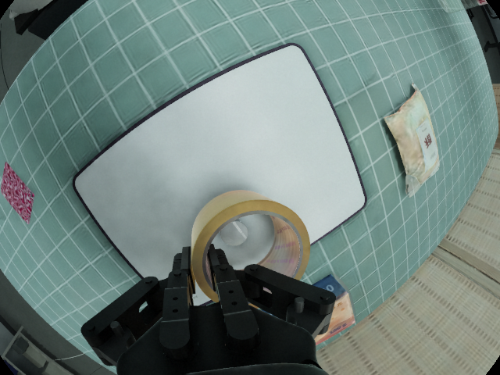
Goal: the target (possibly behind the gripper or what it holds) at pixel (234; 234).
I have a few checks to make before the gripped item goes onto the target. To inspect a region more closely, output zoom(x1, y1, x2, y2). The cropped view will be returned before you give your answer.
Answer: zoom(170, 130, 330, 290)
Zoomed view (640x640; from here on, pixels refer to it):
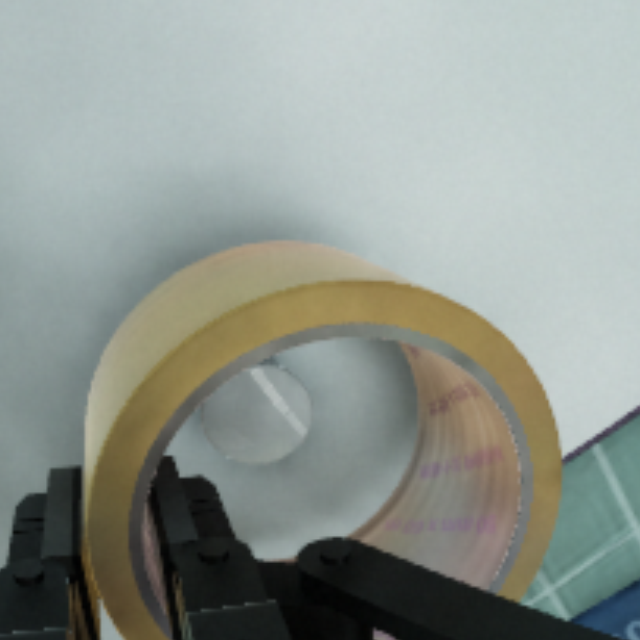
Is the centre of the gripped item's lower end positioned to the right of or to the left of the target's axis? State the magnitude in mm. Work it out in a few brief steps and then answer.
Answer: Leading end at (278, 429), target at (259, 420)
Gap along the axis ≈ 8.1 mm
Pushed straight on, it lands at (274, 415)
Its miss has a component of 16.2 px to the right
Scale that way ≈ 3.88 px/mm
Offset = 16.2 / 3.88 = 4.2 mm
=> right, 4.2 mm
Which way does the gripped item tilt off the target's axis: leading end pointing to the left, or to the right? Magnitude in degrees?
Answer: left, 6 degrees
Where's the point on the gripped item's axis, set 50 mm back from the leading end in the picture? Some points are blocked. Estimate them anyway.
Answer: (334, 514)
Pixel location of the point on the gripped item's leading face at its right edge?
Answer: (451, 372)
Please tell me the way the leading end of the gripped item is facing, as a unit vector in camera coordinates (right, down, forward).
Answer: [-0.26, -0.11, 0.96]
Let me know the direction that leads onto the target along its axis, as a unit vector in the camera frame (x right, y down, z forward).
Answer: [-0.18, -0.23, 0.96]
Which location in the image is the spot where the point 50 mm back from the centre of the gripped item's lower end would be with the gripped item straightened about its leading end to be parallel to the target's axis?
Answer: (312, 542)
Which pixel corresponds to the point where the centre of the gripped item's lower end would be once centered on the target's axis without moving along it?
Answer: (262, 435)
